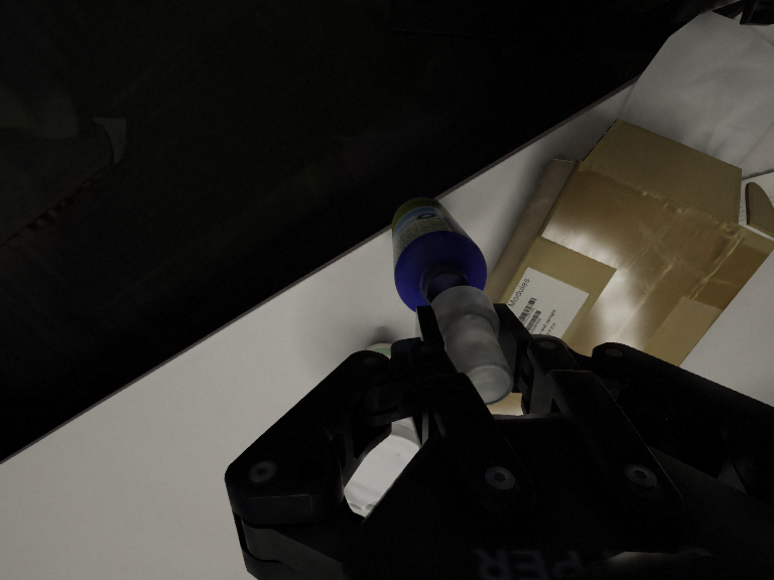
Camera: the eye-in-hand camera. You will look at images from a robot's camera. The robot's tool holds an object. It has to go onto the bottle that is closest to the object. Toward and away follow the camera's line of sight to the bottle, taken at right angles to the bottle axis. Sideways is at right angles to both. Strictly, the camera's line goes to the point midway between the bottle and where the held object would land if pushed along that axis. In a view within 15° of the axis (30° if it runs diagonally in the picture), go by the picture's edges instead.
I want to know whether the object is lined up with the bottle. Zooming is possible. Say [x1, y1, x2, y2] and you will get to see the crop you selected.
[380, 240, 570, 430]
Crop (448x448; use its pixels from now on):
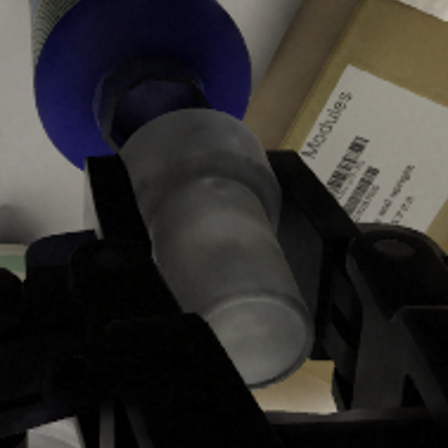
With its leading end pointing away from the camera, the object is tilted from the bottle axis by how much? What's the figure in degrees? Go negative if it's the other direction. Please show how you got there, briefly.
Leading end at (188, 175)
30 mm back along its center line: (225, 276)
If it were straight, that would be at (224, 257)
The difference has a component of 18.3 px away from the camera
At about 5.43 px/mm, that's 18.3 / 5.43 = 3.4 mm
Its rear end leans asin(3.4 / 30) = 7° that way, so its leading end points toward the camera
So: -7
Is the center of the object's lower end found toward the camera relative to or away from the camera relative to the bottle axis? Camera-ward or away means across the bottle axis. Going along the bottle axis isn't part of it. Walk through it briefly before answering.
Leading end at (188, 175), bottle at (157, 124)
Gap along the axis ≈ 21.0 mm
Pushed straight on, it lands at (169, 131)
Its miss has a component of 11.6 px away from the camera
Scale that way ≈ 4.37 px/mm
Offset = 11.6 / 4.37 = 2.7 mm
So: away
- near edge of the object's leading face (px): (162, 113)
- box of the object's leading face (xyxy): [112, 106, 265, 238]
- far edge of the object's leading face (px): (212, 232)
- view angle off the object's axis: 34°
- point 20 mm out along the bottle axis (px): (174, 164)
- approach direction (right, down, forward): [-0.01, -0.37, 0.93]
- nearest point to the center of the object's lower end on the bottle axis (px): (175, 166)
